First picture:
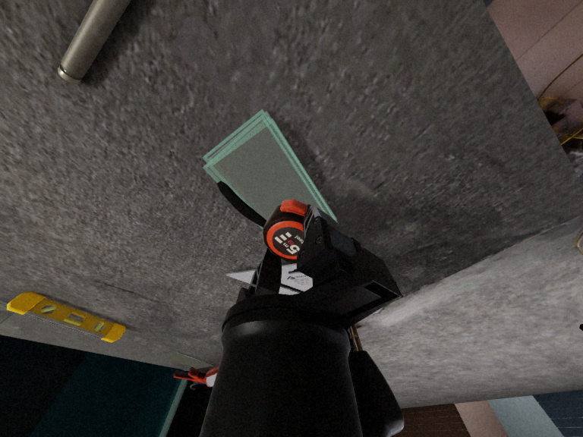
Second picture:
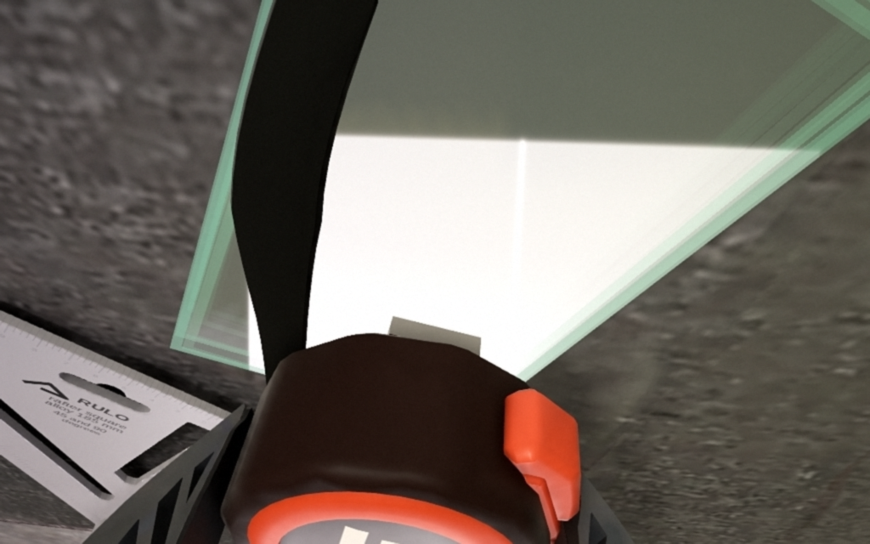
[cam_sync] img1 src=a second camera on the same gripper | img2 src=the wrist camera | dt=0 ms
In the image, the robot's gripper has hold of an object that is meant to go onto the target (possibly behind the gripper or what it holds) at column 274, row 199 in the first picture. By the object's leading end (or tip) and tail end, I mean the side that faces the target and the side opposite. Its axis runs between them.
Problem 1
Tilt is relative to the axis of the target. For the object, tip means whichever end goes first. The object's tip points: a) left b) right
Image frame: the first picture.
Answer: b

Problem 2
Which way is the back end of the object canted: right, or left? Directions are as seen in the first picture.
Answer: It's canted left.

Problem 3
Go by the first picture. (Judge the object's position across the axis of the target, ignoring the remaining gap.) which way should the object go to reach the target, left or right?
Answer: right

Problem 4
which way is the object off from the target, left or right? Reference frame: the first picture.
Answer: left

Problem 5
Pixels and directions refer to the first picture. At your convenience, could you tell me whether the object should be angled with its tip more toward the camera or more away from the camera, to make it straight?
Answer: Toward

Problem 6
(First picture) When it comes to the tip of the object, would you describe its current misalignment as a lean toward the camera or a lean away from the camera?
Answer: Away

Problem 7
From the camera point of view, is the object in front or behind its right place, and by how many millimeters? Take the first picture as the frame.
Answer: Behind, 13.6 mm

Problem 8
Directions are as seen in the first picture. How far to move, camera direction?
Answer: 13.6 mm toward the camera.
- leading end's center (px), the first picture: (269, 214)
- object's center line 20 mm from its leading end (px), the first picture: (265, 223)
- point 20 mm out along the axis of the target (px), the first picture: (272, 208)
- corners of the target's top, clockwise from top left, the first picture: (200, 165), (263, 114), (335, 226), (281, 250)
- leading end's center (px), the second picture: (359, 296)
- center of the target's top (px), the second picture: (436, 241)
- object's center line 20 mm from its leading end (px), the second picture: (336, 382)
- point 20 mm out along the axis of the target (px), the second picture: (425, 324)
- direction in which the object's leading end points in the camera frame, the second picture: [0.10, -0.70, 0.71]
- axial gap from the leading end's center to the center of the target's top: 13.3 mm
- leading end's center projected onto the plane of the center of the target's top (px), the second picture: (370, 244)
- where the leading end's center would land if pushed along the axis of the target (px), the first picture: (271, 208)
